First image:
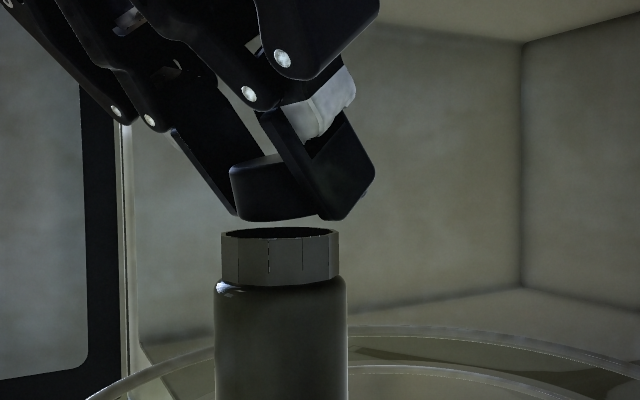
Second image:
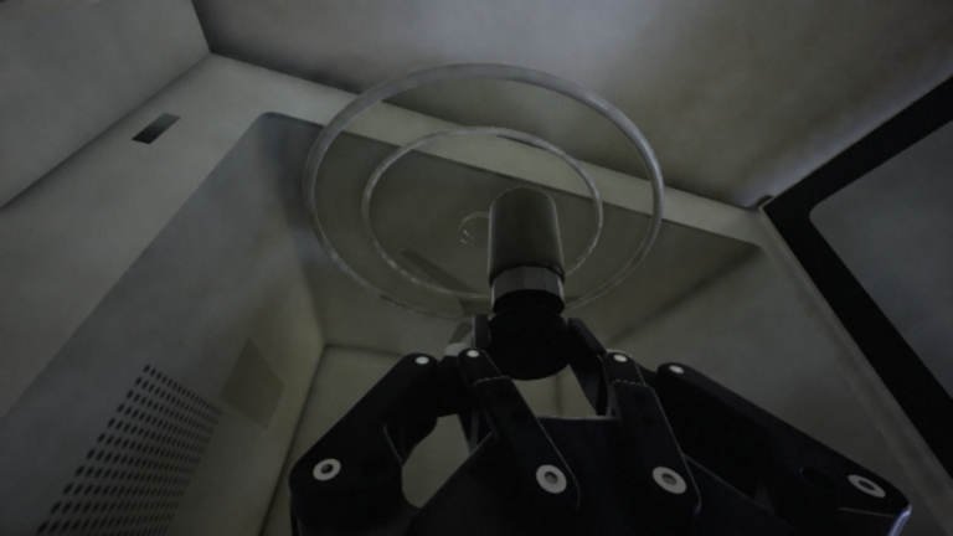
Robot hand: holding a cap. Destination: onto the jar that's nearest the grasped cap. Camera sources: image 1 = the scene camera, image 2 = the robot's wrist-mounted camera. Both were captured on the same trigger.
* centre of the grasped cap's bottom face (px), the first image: (303, 205)
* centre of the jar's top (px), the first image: (279, 232)
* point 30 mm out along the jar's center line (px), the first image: (277, 136)
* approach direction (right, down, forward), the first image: [0.02, 1.00, 0.05]
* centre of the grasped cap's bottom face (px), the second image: (525, 330)
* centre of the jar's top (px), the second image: (527, 308)
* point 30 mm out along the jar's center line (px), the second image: (531, 365)
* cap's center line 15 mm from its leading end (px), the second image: (528, 355)
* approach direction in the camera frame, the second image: [0.04, -0.80, 0.60]
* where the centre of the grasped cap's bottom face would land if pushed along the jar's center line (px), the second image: (524, 317)
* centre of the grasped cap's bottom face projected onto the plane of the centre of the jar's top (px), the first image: (304, 229)
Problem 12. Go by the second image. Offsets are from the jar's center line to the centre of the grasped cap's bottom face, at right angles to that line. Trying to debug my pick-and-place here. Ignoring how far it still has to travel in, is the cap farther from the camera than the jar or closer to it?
Farther
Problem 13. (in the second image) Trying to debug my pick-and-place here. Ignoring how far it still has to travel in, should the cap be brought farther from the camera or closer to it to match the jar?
Closer
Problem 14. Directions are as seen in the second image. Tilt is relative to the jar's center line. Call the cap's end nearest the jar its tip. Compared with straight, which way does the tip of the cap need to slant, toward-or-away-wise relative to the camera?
Toward the camera
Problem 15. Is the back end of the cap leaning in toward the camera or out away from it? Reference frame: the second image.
toward
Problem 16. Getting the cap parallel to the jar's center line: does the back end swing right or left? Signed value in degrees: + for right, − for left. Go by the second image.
-3
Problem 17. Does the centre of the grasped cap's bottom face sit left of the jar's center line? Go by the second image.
yes
